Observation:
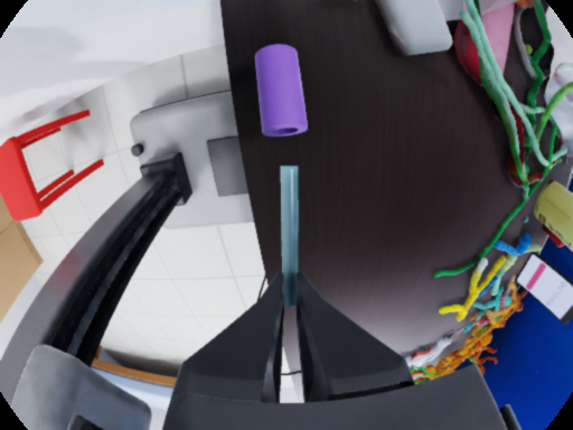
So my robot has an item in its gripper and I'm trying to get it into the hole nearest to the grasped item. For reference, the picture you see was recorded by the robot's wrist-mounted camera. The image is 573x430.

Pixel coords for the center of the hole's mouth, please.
(285, 131)
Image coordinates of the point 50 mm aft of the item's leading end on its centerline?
(290, 272)
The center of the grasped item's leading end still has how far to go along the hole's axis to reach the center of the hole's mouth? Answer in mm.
15.7 mm
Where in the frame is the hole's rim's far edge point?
(285, 134)
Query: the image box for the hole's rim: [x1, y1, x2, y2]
[272, 127, 298, 134]
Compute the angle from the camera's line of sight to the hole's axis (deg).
77°
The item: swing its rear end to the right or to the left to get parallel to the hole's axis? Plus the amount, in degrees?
right, 6°
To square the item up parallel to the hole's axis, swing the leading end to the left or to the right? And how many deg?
left, 6°
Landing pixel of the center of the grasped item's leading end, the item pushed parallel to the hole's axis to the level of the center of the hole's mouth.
(285, 131)
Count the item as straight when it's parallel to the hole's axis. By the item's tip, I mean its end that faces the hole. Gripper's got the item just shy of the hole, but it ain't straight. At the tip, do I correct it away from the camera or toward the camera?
Away
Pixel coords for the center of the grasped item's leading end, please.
(289, 166)
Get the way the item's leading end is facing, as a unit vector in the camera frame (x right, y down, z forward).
[-0.01, -0.98, -0.20]
